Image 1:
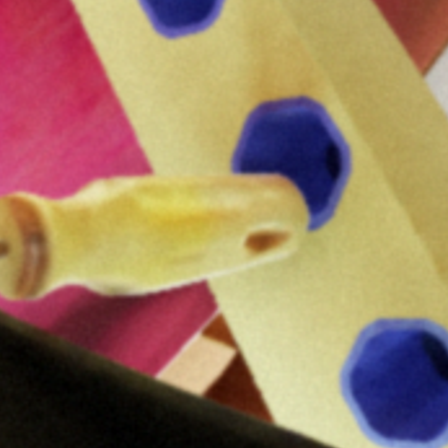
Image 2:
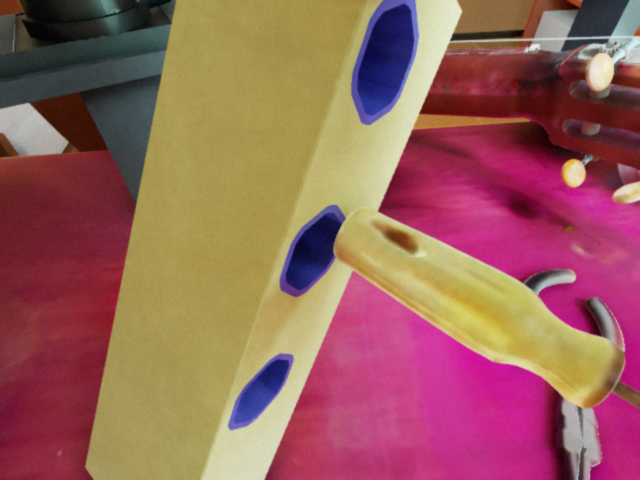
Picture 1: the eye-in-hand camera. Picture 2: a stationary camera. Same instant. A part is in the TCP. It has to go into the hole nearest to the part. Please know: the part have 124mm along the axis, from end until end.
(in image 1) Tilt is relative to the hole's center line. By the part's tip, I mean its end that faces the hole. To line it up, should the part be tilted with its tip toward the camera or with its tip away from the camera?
Tilt it 2° with its tip away from the camera.
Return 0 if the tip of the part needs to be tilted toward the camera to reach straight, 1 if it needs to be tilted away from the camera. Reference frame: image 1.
1
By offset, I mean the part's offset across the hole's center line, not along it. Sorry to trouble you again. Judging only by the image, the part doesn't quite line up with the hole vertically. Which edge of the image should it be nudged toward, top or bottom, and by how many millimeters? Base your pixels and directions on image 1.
Top, 10.0 mm
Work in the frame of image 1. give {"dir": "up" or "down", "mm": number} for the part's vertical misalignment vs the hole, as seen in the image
{"dir": "down", "mm": 10.0}
